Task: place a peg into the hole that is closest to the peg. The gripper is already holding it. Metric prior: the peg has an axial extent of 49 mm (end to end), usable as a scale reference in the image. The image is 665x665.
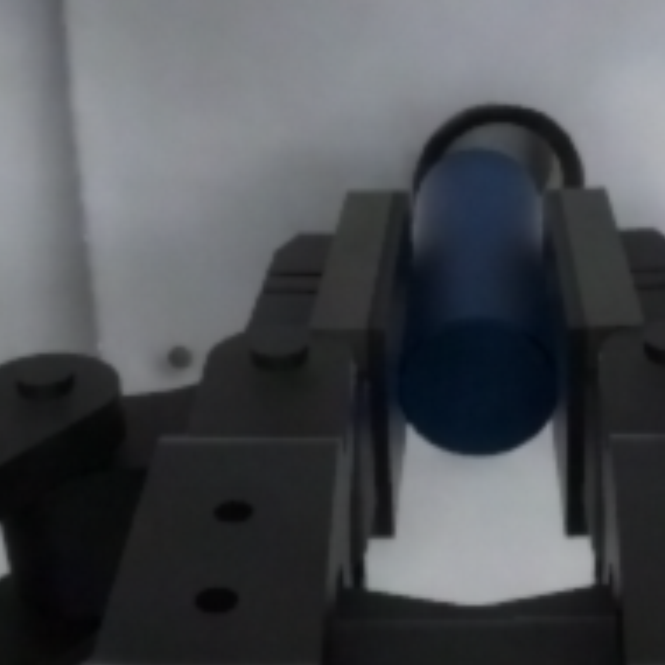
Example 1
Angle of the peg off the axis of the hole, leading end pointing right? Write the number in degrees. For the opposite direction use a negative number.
6
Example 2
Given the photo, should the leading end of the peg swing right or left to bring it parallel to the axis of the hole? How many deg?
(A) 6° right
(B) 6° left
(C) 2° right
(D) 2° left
B
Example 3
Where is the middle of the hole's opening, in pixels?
(498, 185)
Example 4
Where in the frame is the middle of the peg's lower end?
(477, 204)
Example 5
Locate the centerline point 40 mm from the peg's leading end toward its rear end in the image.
(478, 348)
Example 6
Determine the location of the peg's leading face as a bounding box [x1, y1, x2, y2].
[416, 147, 538, 259]
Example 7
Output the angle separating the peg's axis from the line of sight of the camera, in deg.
22°
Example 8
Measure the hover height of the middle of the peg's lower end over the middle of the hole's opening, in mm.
4.4 mm
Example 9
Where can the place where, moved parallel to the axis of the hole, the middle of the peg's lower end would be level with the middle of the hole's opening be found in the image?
(474, 192)
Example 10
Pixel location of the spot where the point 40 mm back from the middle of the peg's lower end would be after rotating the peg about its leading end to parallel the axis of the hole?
(519, 339)
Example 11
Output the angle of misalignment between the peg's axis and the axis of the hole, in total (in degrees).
6°
